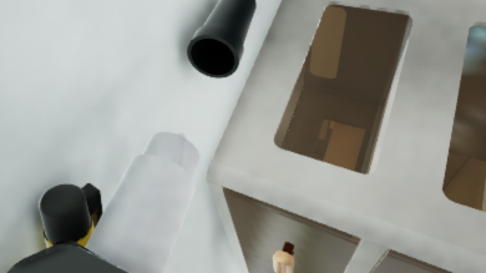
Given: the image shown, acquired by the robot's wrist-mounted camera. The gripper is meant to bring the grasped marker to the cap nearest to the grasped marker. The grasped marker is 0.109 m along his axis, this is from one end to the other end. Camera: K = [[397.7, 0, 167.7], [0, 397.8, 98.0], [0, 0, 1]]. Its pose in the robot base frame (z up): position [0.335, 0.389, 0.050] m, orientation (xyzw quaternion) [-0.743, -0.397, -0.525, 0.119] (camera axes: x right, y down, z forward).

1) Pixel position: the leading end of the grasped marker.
[182, 134]
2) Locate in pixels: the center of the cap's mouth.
[212, 57]
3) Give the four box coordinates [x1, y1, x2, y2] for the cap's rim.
[190, 38, 234, 75]
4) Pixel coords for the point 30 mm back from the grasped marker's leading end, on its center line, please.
[130, 248]
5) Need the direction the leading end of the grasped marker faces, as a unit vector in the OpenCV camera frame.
[0.36, -0.68, 0.64]
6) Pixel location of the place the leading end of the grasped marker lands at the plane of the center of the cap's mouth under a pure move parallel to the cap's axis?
[222, 49]
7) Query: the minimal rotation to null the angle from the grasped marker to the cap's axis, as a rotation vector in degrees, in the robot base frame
[1, 0, 0]
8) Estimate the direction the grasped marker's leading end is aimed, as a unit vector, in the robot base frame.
[0.00, 0.99, -0.12]
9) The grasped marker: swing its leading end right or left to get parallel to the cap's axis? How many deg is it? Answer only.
right, 1 degree
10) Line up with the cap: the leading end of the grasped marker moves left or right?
left
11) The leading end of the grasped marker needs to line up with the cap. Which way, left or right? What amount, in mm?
left, 1.6 mm
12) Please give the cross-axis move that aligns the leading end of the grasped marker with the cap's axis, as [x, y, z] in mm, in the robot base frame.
[3.5, -0.3, -3.2]
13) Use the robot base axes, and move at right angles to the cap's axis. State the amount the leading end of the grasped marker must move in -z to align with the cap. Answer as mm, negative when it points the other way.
3.2
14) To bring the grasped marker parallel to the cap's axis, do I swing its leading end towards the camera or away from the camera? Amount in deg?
0 degrees
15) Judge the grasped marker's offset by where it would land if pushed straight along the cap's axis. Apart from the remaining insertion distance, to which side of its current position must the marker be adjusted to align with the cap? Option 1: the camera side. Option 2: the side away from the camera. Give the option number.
2
